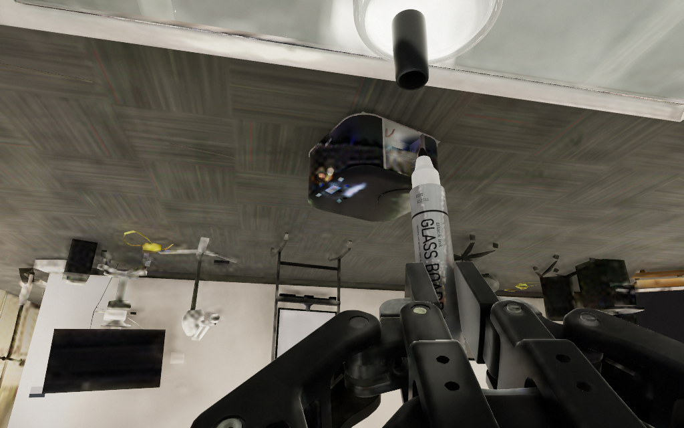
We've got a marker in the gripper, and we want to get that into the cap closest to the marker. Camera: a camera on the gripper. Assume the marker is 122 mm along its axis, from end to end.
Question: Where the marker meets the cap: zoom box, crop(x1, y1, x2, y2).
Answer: crop(330, 30, 500, 200)
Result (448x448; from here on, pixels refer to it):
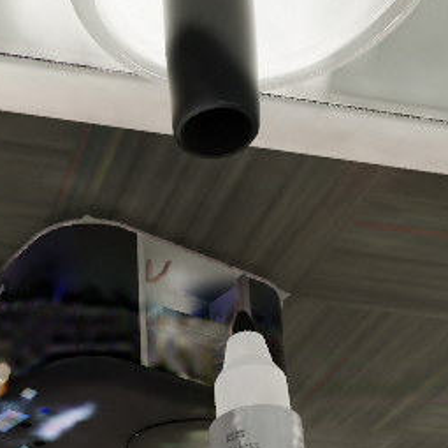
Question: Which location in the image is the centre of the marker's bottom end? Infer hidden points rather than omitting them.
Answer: (242,312)
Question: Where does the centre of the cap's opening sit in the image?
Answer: (216,132)
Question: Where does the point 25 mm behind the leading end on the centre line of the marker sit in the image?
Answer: (255,432)
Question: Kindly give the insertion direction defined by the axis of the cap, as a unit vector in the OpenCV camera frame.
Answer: [0.01, -0.93, 0.37]
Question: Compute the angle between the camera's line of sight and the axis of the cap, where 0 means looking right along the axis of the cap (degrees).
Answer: 51 deg
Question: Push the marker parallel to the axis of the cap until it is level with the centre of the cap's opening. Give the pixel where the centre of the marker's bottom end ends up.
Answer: (230,155)
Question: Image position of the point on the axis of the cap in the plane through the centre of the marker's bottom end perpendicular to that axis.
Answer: (227,291)
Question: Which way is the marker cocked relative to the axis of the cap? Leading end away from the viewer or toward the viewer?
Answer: away
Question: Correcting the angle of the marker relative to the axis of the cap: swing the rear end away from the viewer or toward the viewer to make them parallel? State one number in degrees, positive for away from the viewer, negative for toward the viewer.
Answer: +5
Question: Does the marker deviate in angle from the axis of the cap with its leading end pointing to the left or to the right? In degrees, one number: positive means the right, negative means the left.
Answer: -2
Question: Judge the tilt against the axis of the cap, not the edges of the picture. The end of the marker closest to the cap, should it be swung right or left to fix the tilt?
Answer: It should be swung right.
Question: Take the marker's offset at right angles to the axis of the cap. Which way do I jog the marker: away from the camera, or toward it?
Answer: toward
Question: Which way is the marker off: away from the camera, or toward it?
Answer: away
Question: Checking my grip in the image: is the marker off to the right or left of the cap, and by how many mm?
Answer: Right, 2.3 mm
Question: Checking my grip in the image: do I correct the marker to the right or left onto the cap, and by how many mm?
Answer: Left, 2.3 mm
